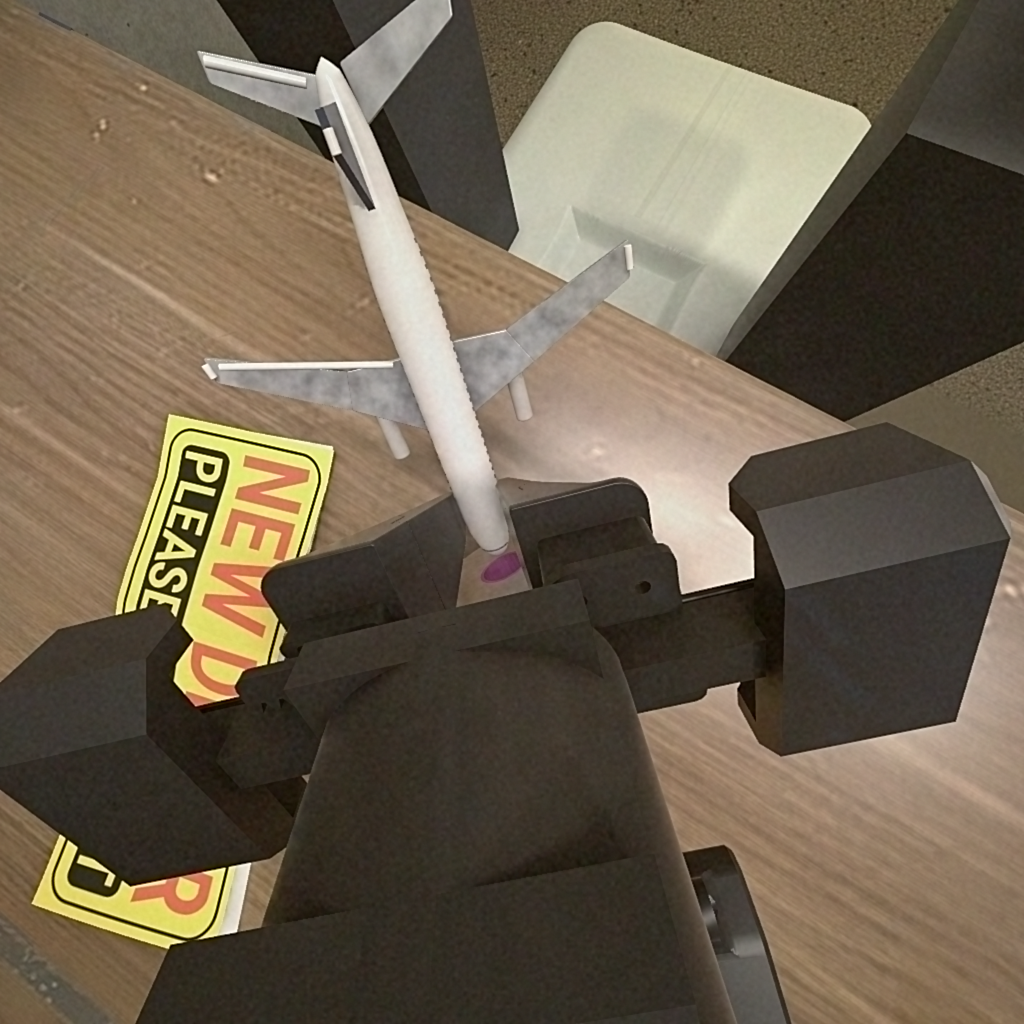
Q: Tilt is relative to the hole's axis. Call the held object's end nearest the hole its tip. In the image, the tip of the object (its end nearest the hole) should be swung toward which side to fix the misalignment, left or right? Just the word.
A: right
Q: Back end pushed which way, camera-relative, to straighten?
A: Away from the camera.
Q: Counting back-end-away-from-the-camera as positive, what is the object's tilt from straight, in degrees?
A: -17 degrees
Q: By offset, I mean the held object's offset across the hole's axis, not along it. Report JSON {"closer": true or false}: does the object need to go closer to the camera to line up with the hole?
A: {"closer": true}
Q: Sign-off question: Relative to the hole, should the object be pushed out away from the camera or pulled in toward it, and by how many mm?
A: In toward the camera, 4 mm
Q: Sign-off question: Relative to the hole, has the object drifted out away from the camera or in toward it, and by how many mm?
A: Out away from the camera, 4 mm
